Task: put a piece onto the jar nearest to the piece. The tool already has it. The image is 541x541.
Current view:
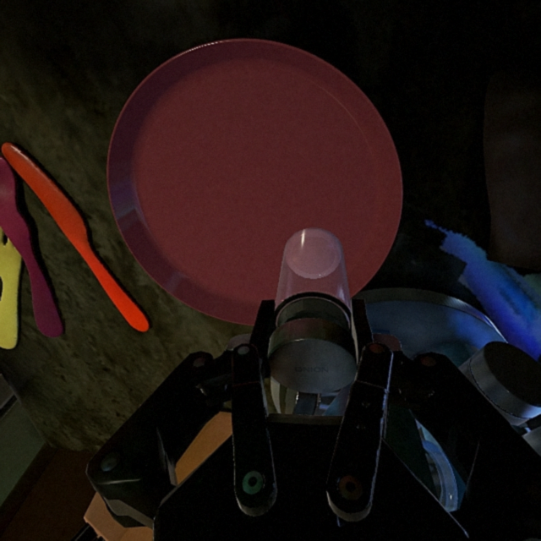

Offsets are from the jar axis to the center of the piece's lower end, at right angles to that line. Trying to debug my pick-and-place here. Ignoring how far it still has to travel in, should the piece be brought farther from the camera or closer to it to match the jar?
Closer

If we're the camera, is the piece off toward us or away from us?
away from us

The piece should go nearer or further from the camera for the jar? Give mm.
Nearer, 3.1 mm.

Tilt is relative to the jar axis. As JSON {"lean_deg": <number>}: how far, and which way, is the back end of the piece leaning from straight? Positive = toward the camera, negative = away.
{"lean_deg": -6.3}
